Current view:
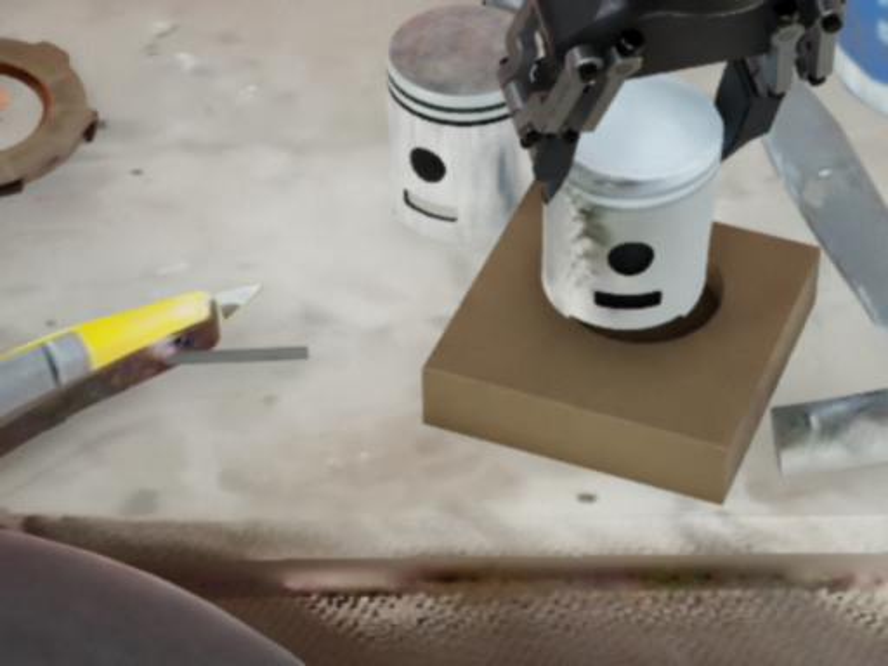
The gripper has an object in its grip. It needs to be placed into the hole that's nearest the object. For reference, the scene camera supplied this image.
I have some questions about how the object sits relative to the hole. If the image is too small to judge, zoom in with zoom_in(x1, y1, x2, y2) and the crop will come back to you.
zoom_in(400, 0, 810, 410)
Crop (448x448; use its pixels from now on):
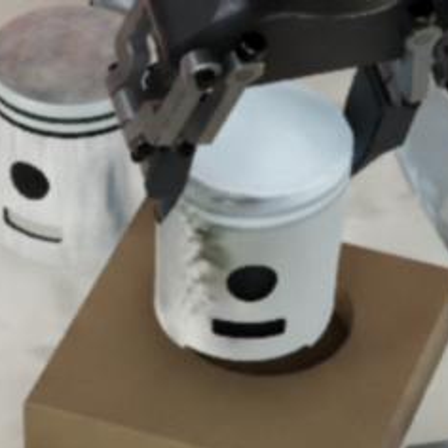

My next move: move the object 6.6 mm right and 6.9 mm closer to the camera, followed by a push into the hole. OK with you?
Not yet. That move goes the wrong way. Shift the object 6.6 mm right and 6.9 mm farther from the camera. Then push it straight in.

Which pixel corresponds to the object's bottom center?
[243, 304]

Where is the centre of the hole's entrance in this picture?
[263, 313]

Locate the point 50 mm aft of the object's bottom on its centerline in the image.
[252, 181]

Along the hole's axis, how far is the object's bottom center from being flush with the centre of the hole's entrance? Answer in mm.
9.5 mm

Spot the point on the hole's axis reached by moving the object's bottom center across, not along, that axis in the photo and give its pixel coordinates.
[264, 290]

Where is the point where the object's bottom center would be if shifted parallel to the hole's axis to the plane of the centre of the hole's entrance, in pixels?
[242, 326]
